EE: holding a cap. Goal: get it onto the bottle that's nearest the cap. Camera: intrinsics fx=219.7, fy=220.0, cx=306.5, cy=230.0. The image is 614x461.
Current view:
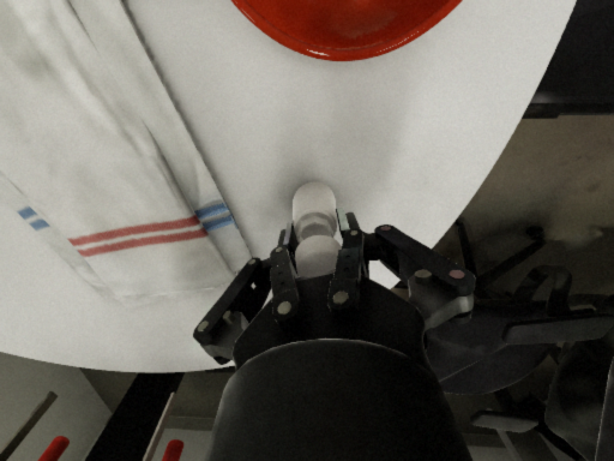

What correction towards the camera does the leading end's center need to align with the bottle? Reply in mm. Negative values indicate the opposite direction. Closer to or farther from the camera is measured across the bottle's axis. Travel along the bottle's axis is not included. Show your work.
Leading end at (319, 255), bottle at (315, 238)
Gap along the axis ≈ 21.4 mm
Pushed straight on, it lands at (317, 238)
Its miss has a component of 0.5 px further from the camera
Scale that way ≈ 1.12 px/mm
Offset = 0.5 / 1.12 = 0.4 mm
=> 0.4
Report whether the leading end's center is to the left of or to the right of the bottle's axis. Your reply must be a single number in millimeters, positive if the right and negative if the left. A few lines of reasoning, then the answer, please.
Leading end at (319, 255), bottle at (315, 238)
Gap along the axis ≈ 21.4 mm
Pushed straight on, it lands at (317, 238)
Its miss has a component of 2.4 px to the right
Scale that way ≈ 1.32 px/mm
Offset = 2.4 / 1.32 = 1.8 mm
=> 1.8
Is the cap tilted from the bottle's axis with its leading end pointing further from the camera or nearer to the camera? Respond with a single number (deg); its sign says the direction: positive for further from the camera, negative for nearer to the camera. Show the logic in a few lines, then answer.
If it were straight, the cap would be seen about 37° from end-on
It's seen about 40° from end-on
Its back end leans 40 - 37 = 3° further from the camera, so its leading end points nearer to the camera
=> -3
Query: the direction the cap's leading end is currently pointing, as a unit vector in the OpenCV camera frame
[0.00, -0.55, 0.83]
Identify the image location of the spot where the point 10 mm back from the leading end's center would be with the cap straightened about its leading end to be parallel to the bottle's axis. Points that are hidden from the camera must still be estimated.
(319, 265)
